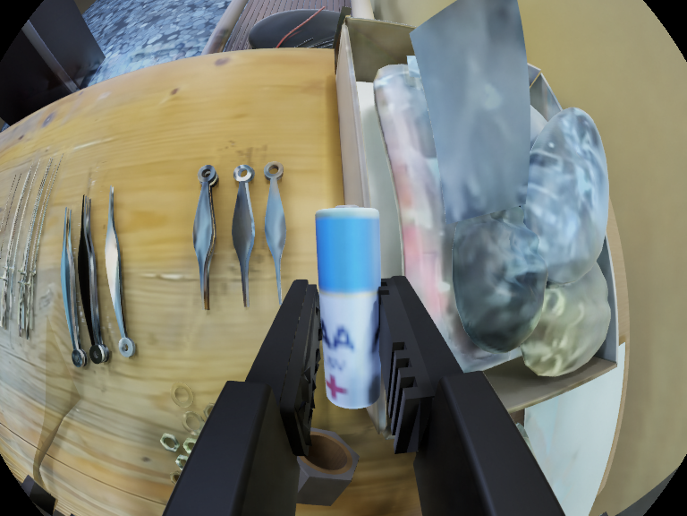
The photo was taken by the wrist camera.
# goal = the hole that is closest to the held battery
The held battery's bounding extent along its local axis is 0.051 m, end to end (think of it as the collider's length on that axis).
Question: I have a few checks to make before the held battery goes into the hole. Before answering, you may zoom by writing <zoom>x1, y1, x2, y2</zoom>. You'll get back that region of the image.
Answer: <zoom>210, 136, 590, 516</zoom>
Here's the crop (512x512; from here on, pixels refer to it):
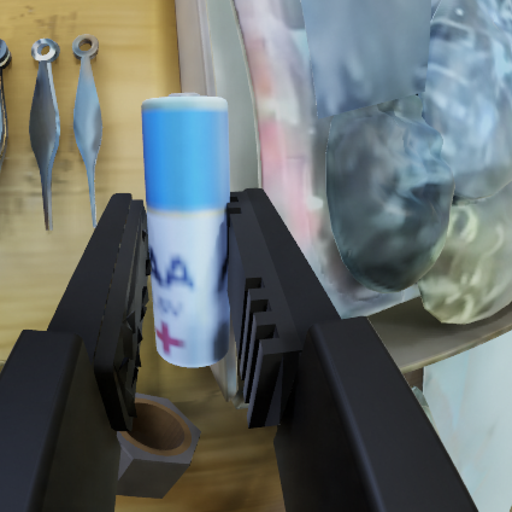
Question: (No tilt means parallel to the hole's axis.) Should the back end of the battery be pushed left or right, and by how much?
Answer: Right, 24°
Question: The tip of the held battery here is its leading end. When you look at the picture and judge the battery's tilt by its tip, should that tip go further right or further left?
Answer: The tip should go further left.
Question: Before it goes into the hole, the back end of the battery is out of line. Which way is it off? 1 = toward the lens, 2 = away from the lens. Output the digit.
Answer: 1
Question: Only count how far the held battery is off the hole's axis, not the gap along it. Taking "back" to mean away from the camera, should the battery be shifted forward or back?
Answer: back
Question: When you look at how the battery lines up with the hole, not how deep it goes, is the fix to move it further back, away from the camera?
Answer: Yes
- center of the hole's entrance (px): [152, 425]
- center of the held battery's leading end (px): [192, 350]
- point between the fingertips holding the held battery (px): [189, 230]
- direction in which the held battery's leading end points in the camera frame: [0.04, 0.99, 0.13]
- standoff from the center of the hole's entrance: 30.1 mm
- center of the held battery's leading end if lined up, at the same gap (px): [204, 339]
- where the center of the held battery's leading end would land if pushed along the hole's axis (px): [138, 439]
